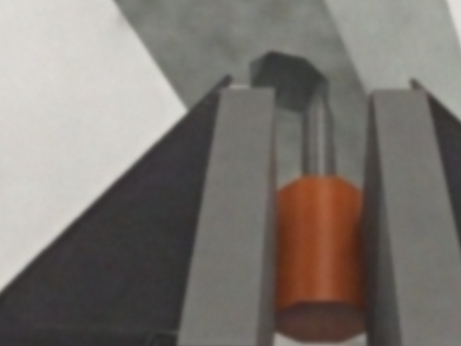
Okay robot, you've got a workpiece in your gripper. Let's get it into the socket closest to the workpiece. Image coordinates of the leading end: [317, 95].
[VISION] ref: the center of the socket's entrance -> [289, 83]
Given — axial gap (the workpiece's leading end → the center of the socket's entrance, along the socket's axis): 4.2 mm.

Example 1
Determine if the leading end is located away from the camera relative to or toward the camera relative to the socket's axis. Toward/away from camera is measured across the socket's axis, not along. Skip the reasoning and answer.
Toward
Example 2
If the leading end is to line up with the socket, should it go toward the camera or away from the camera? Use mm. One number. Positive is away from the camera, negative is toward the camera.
5
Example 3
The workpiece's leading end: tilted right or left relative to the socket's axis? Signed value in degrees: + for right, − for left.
-16
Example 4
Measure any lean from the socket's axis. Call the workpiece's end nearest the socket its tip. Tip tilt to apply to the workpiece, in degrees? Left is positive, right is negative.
-16°
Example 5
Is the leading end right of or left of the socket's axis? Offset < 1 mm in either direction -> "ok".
Right
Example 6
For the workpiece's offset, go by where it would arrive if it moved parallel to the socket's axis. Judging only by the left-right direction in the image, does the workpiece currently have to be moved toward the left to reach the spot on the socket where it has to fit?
Yes
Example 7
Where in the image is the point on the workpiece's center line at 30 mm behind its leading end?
[320, 272]
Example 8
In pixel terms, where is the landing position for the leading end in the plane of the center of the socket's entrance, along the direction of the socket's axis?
[325, 76]
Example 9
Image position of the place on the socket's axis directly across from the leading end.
[281, 102]
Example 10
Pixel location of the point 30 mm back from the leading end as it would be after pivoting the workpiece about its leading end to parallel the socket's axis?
[252, 263]
